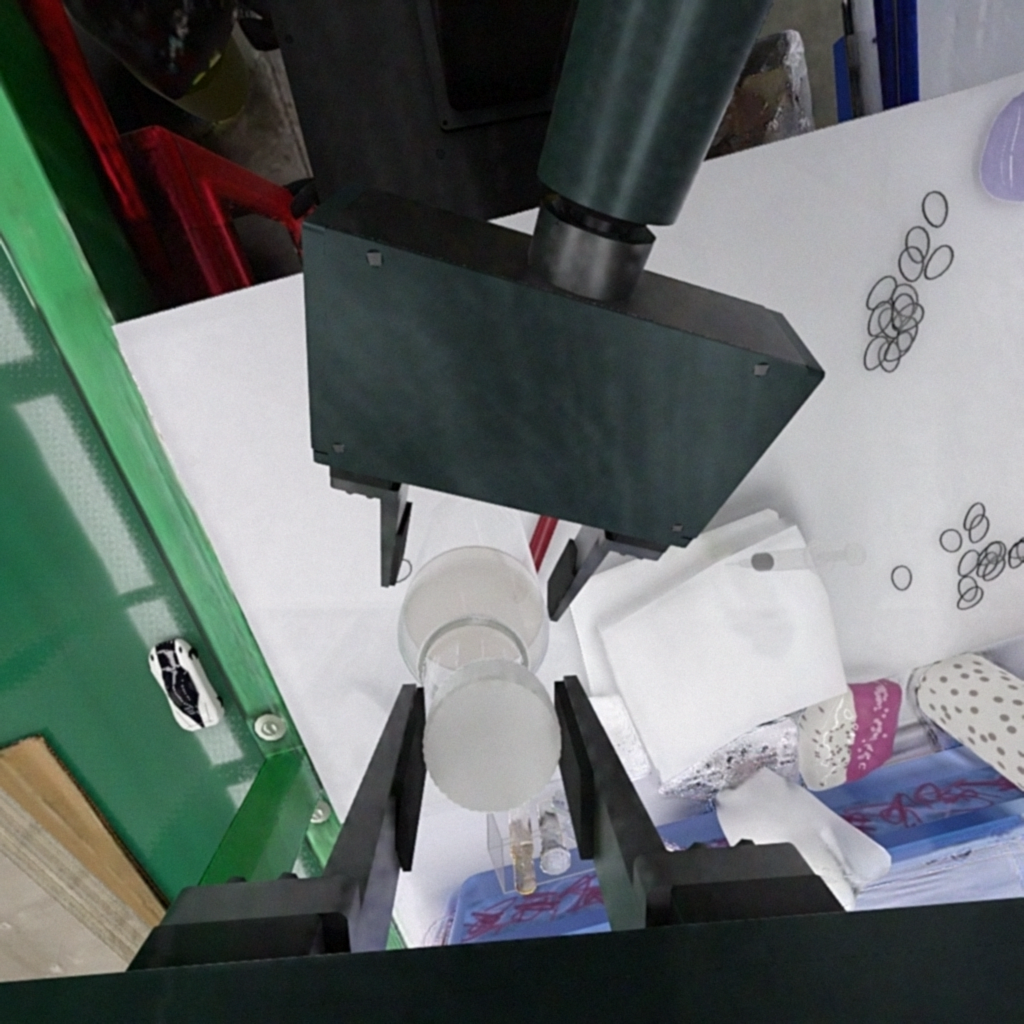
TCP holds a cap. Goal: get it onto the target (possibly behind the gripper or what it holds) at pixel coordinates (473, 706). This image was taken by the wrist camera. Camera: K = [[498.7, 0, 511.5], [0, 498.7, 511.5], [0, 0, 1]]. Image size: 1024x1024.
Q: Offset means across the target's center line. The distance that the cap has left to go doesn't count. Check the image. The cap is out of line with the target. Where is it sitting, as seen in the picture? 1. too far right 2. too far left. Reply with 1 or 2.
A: 1
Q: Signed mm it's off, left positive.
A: -5.7 mm
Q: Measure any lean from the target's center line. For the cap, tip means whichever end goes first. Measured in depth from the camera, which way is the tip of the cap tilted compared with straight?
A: Away from the camera
